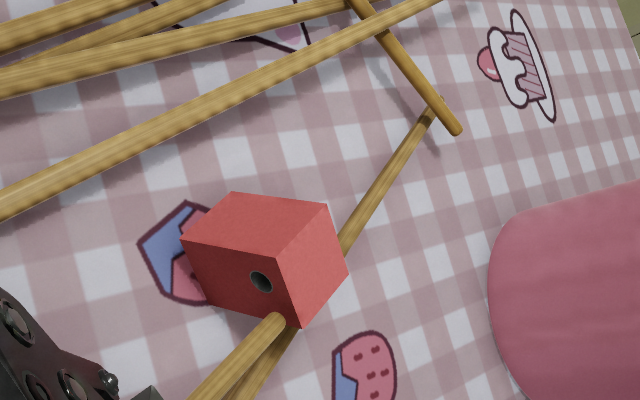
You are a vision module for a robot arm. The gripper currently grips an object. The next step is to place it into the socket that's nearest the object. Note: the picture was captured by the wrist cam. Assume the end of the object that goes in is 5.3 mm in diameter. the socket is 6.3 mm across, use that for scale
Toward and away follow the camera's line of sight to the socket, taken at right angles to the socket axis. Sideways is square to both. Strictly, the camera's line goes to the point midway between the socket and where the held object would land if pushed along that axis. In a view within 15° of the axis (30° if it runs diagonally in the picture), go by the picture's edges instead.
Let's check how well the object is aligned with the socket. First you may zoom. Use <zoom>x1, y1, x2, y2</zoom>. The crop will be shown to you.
<zoom>170, 220, 350, 400</zoom>
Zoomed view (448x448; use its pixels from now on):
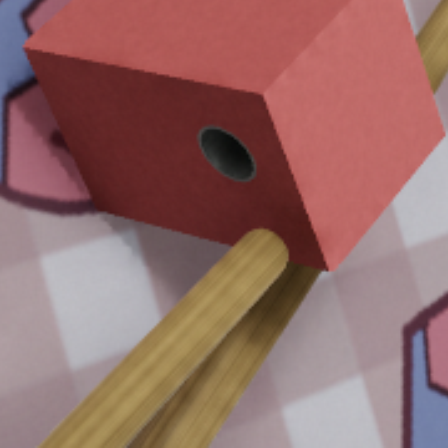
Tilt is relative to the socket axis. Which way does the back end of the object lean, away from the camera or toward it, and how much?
Toward the camera, 11 degrees.
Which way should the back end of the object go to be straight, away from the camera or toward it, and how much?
Away from the camera, 11 degrees.
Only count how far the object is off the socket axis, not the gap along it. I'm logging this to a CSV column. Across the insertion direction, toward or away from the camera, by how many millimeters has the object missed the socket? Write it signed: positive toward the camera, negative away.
-3
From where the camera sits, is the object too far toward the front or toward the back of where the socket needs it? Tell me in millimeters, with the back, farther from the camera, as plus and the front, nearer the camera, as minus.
+3 mm
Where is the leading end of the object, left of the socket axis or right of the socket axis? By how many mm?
right, 9 mm
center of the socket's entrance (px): (226, 154)
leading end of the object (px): (270, 245)
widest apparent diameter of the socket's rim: 64 px
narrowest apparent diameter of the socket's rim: 34 px
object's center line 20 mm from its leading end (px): (156, 367)
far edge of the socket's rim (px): (216, 167)
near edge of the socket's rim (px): (237, 140)
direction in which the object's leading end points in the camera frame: [0.48, -0.43, 0.77]
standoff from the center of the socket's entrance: 2 mm
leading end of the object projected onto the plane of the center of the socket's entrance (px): (284, 230)
